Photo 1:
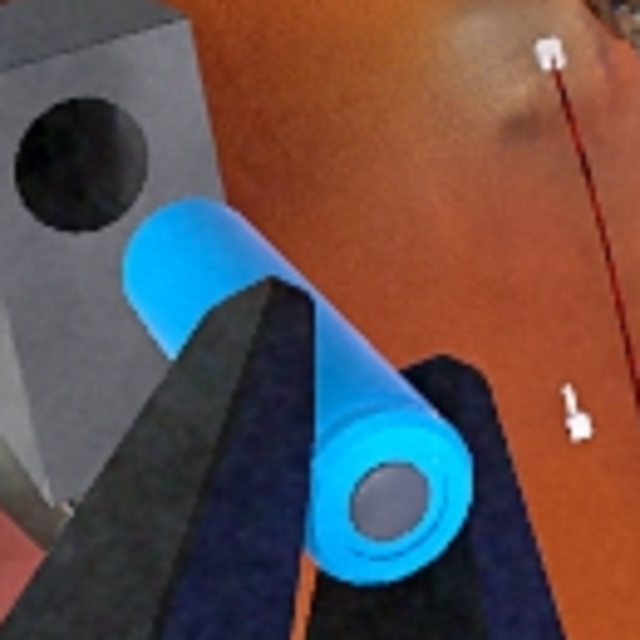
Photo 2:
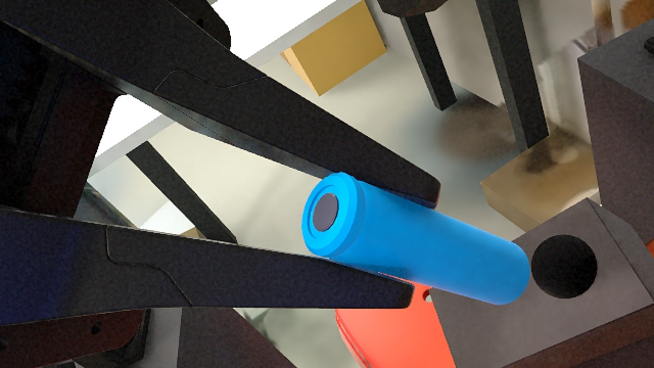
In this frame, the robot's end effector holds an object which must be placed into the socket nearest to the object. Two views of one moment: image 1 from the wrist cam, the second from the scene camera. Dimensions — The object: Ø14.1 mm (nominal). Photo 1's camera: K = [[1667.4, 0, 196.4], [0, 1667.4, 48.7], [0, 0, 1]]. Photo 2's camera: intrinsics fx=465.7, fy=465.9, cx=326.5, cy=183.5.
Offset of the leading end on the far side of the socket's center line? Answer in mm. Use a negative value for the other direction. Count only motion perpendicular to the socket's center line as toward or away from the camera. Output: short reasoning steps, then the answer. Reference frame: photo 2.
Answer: Photo 2: leading end at x=502, y=272, socket at x=562, y=266
Photo 1: leading end at x=188, y=262, socket at x=82, y=165
Let g be the gap along the axis, d the offset away from photo 2's camera, and s the offset downward in photo 2
s ≈ 6.1 mm
In photo 2 it looks 10.5 mm out along the axis: 0.41 g + 0.91 d - 0.05 s = 10.5
In photo 1 it looks 0.9 mm across the axis (down is positive): 0.99 d - 0.13 s = 0.9
Solving: g = 22.6 mm, d = 1.7 mm
Final answer: 1.7
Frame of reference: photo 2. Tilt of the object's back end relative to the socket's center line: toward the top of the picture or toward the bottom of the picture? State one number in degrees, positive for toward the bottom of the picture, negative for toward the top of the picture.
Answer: -1
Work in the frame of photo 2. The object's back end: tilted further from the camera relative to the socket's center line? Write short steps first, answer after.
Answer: If it were straight, the object would be seen about 30° from end-on
It's seen about 34° from end-on
Its back end leans 34 - 30 = 4° further from the camera, so its leading end points nearer to the camera
Final answer: Yes
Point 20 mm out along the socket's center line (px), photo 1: x=142, y=213
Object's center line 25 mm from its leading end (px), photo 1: x=273, y=364
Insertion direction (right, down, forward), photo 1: [-0.36, -0.18, 0.91]
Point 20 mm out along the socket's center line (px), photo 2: x=523, y=251
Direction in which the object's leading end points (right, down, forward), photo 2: [0.78, 0.30, 0.54]
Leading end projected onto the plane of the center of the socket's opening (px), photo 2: x=548, y=286
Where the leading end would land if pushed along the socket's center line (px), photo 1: x=117, y=203
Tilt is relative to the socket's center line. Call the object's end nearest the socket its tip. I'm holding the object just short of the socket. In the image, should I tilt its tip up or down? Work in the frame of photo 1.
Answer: Down
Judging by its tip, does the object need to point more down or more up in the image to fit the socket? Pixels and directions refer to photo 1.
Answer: down
